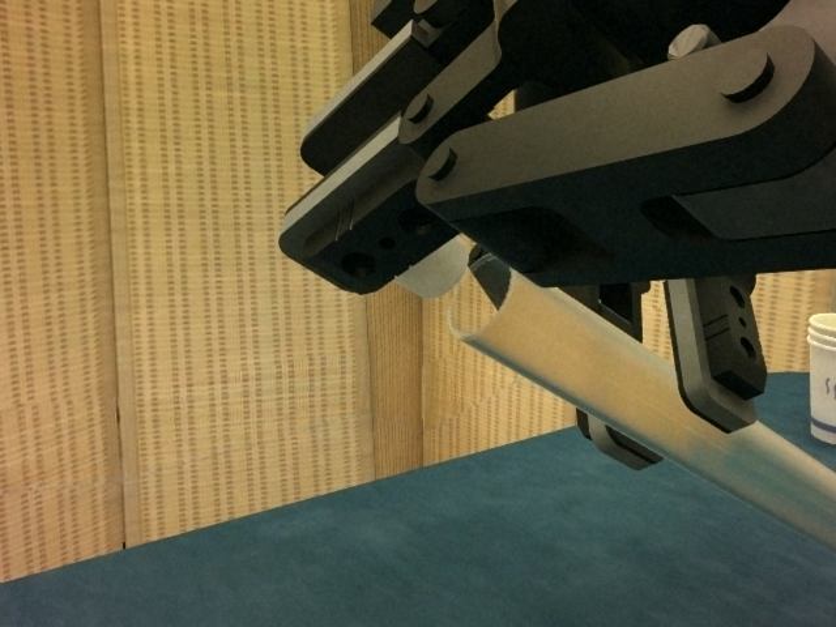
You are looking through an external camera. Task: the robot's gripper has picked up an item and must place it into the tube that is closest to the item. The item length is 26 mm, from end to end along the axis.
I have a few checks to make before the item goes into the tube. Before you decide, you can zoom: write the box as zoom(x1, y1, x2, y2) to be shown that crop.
zoom(370, 200, 560, 390)
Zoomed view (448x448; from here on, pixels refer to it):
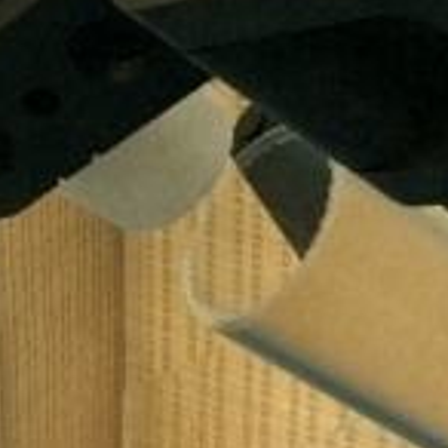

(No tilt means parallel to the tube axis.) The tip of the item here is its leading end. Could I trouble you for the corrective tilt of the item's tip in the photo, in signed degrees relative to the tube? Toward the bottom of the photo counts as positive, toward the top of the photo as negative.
-6°

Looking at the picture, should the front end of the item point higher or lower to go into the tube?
higher

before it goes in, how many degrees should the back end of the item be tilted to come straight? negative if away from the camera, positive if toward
-4°

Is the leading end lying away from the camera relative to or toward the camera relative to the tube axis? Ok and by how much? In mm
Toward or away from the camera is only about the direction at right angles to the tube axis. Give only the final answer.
away, 8.9 mm
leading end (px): (176, 168)
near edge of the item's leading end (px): (214, 192)
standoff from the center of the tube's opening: 5.2 mm
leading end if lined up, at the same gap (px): (213, 197)
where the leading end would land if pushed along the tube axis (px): (216, 193)
